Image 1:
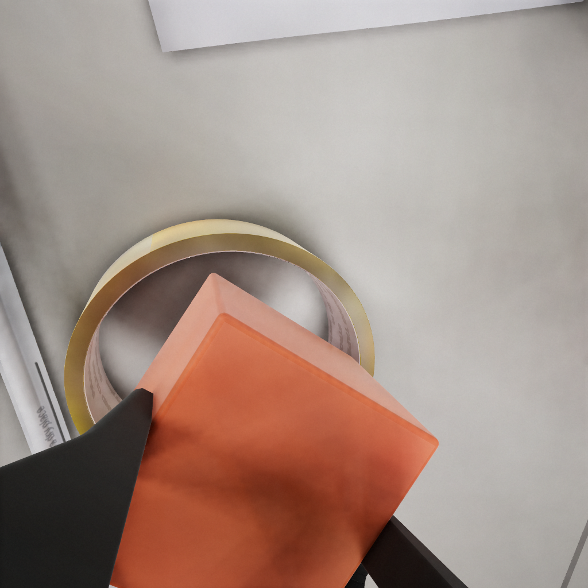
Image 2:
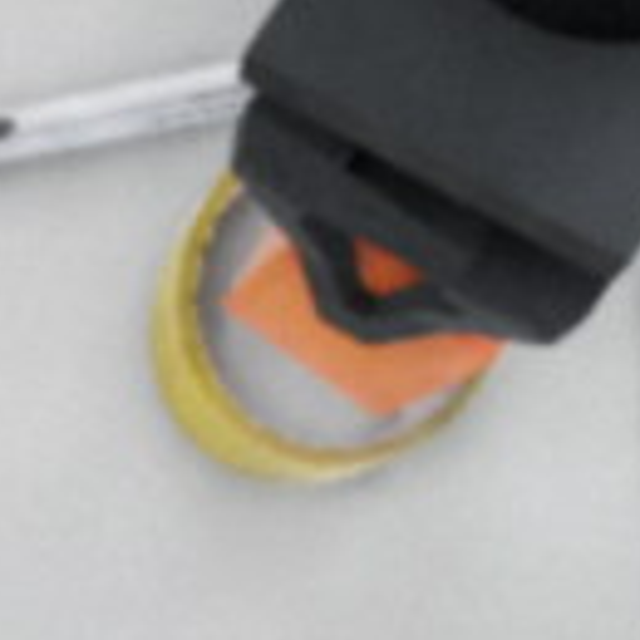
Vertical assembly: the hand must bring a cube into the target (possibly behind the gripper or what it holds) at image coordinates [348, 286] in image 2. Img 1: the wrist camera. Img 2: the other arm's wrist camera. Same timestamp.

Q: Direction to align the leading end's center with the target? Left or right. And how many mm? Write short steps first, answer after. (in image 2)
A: Leading end at [352, 282], target at [348, 286]
Gap along the axis ≈ 6.4 mm
Pushed straight in, it lands at [343, 290]
Its miss has a component of 5.2 px left
Scale that way ≈ 4.01 px/mm
Offset = 5.2 / 4.01 = 1.3 mm
Final answer: Right, 1.3 mm
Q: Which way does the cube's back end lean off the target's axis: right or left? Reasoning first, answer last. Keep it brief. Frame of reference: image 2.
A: Leading end at [352, 282]
10 mm back along its center line: [373, 267]
If it were straight, that would be at [368, 268]
The difference has a component of 4.3 px right
At about 4.23 px/mm, that's 4.3 / 4.23 = 1.0 mm
Its back end leans asin(1.0 / 10) = 6° that way, so its leading end points left
Final answer: Right
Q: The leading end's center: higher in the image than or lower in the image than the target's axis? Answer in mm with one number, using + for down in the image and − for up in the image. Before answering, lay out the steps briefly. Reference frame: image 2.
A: Leading end at [352, 282], target at [348, 286]
Gap along the axis ≈ 6.4 mm
Pushed straight in, it lands at [343, 290]
Its miss has a component of 3.9 px down in the image
Scale that way ≈ 4.24 px/mm
Offset = 3.9 / 4.24 = 0.9 mm
Final answer: 0.9
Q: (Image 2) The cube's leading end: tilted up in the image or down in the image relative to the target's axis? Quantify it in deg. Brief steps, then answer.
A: Leading end at [352, 282]
10 mm back along its center line: [373, 267]
If it were straight, that would be at [368, 268]
The difference has a component of 1.5 px up in the image
At about 4.48 px/mm, that's 1.5 / 4.48 = 0.3 mm
Its back end leans asin(0.3 / 10) = 2° that way, so its leading end points down in the image
Final answer: Down, 2°
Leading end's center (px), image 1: [236, 392]
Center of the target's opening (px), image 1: [230, 378]
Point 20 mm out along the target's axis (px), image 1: [239, 414]
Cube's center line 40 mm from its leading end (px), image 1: [252, 472]
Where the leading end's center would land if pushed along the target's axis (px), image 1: [234, 381]
